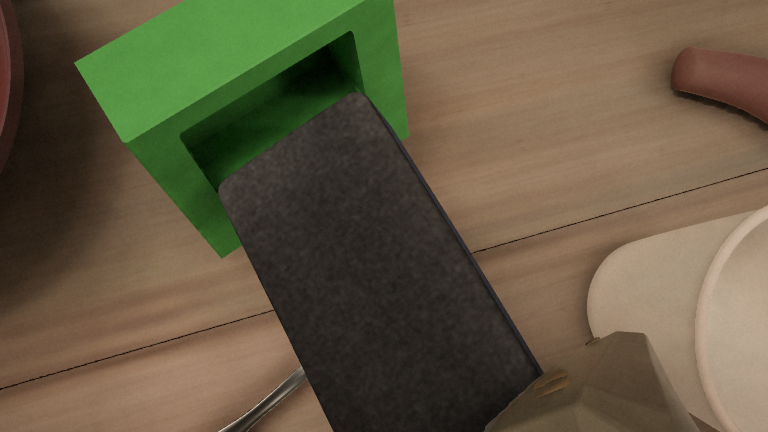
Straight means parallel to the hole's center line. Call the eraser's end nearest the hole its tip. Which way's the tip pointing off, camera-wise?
Toward the camera.

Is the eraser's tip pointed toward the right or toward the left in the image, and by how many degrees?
Toward the right, 8°

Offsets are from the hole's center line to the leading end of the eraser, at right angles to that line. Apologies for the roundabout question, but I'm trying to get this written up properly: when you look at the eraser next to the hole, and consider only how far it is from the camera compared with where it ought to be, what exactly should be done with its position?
Move it closer to the camera

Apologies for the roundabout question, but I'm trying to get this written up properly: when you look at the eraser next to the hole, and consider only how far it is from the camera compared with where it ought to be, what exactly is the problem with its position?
It's too far from the camera

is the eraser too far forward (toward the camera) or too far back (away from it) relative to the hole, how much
too far back, 11 mm

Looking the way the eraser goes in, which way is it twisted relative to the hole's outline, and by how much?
Counterclockwise, 16°
